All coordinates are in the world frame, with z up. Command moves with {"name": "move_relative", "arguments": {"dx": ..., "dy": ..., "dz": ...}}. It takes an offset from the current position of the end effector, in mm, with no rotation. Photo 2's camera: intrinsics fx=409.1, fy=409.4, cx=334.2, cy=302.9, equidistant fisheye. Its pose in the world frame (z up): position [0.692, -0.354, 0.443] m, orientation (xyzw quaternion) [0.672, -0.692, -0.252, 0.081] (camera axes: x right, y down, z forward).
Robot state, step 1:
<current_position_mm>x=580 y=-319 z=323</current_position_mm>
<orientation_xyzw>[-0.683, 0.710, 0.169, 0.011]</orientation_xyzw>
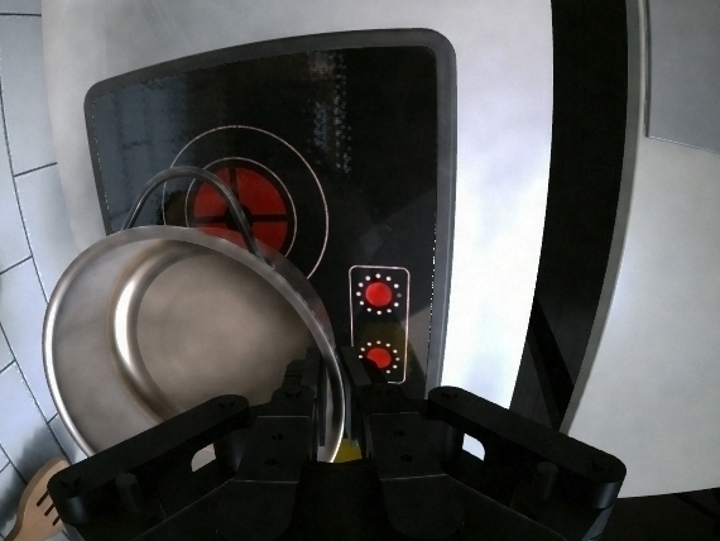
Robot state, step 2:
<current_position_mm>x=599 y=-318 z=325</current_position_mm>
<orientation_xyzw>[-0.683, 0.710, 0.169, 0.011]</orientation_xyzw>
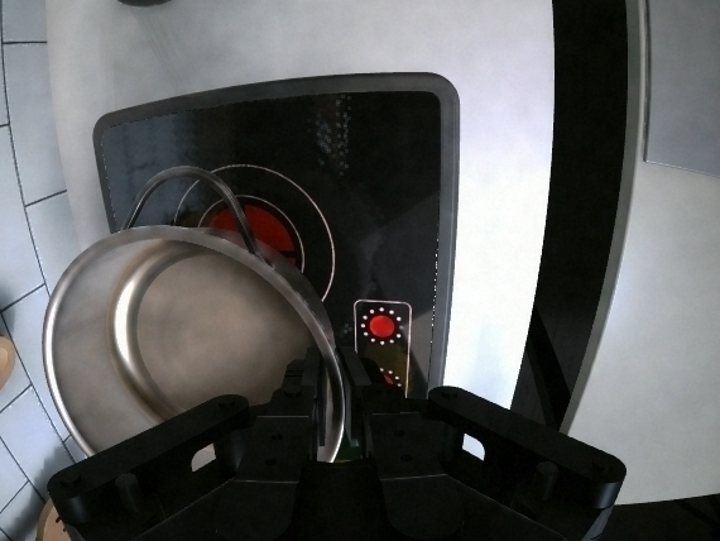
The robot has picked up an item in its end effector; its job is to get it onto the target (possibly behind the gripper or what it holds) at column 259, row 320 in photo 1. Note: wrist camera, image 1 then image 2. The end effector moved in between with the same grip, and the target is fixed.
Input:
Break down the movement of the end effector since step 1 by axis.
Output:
x=19 y=1 z=2
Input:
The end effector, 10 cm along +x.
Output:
{"name": "move_relative", "arguments": {"dx": 100, "dy": 0, "dz": 0}}
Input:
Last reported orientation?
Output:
[-0.683, 0.710, 0.169, 0.011]
